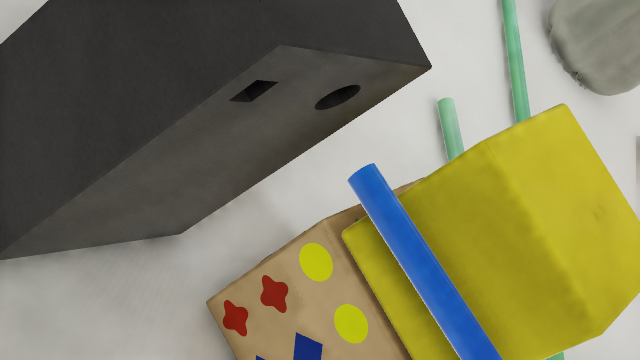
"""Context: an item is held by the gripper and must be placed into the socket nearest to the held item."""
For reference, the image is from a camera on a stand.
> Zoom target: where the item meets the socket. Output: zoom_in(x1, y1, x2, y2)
zoom_in(210, 60, 440, 290)
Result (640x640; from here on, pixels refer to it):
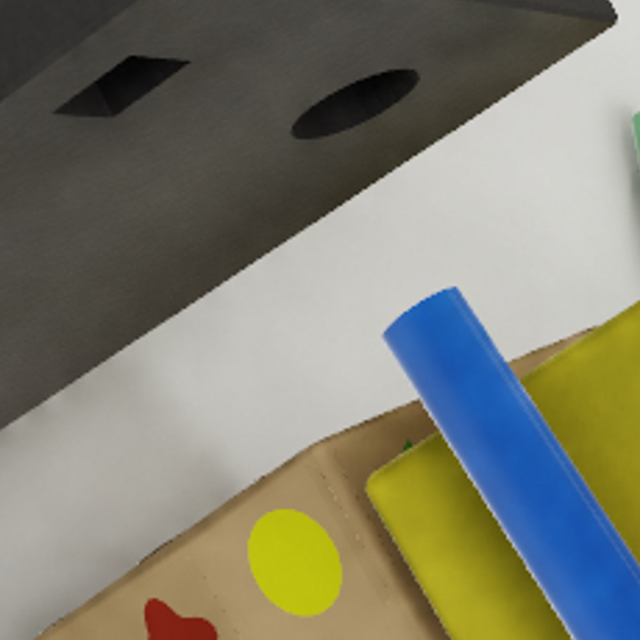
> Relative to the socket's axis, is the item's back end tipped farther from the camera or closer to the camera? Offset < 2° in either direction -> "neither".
closer
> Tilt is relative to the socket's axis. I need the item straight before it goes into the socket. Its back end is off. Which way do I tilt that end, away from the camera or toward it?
Away from the camera.
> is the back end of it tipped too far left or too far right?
right
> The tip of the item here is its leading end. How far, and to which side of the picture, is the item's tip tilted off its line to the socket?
6.4° to the left
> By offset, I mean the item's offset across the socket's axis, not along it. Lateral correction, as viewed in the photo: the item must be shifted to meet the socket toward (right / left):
Right
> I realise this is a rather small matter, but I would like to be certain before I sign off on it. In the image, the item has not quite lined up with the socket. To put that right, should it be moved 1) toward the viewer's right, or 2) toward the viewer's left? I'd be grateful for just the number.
1
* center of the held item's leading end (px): x=418, y=312
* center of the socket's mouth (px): x=355, y=104
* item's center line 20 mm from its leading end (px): x=549, y=511
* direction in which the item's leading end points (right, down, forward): [-0.51, -0.81, 0.29]
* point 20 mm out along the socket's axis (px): x=460, y=312
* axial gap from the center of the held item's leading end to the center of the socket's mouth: 1.8 cm
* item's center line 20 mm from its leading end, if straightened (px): x=527, y=527
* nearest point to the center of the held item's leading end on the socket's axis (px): x=452, y=296
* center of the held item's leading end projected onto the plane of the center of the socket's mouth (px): x=322, y=119
